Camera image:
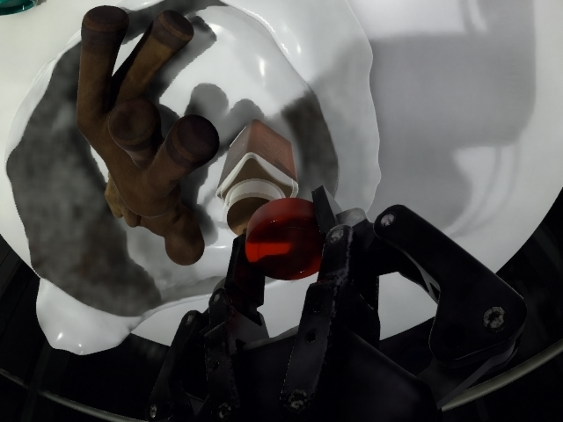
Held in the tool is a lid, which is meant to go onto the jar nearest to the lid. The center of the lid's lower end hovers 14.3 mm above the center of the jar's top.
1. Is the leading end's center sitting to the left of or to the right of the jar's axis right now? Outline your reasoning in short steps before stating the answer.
Leading end at (288, 232), jar at (254, 220)
Gap along the axis ≈ 14.3 mm
Pushed straight on, it lands at (287, 215)
Its miss has a component of 32.9 px to the right
Scale that way ≈ 1.76 px/mm
Offset = 32.9 / 1.76 = 18.7 mm
Answer: Right
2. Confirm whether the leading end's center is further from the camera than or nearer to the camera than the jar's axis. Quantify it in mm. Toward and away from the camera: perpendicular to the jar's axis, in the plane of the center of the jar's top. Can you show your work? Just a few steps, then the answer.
Leading end at (288, 232), jar at (254, 220)
Gap along the axis ≈ 14.3 mm
Pushed straight on, it lands at (287, 215)
Its miss has a component of 5.0 px nearer to the camera
Scale that way ≈ 1.35 px/mm
Offset = 5.0 / 1.35 = 3.7 mm
Answer: Nearer, 3.7 mm
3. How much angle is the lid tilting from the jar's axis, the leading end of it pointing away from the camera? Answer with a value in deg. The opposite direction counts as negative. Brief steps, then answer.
If it were straight, the lid would be seen about 43° from end-on
It's seen about 40° from end-on
Its back end leans 43 - 40 = 3° nearer to the camera, so its leading end points further from the camera
Answer: 3
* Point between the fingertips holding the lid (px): (287, 222)
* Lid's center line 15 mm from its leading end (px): (289, 252)
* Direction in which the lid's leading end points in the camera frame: [-0.02, -0.57, 0.82]
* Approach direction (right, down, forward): [-0.03, -0.62, 0.79]
